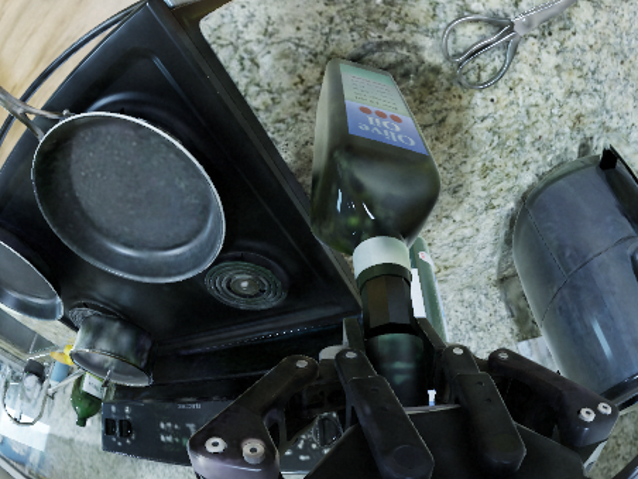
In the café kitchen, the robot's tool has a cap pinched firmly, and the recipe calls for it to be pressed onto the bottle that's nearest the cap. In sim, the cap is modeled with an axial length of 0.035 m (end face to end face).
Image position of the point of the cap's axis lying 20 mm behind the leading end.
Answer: [393, 387]

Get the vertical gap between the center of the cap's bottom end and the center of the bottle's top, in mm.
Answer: 5.8 mm

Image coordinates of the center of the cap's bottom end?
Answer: [390, 346]

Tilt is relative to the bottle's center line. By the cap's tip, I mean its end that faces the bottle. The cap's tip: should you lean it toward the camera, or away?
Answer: away

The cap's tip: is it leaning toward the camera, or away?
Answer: toward

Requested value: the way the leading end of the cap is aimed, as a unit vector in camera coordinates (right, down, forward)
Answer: [0.01, -0.84, 0.54]

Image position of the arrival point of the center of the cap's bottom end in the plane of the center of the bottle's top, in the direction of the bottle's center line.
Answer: [389, 335]

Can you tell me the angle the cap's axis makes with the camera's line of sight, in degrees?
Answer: 69 degrees
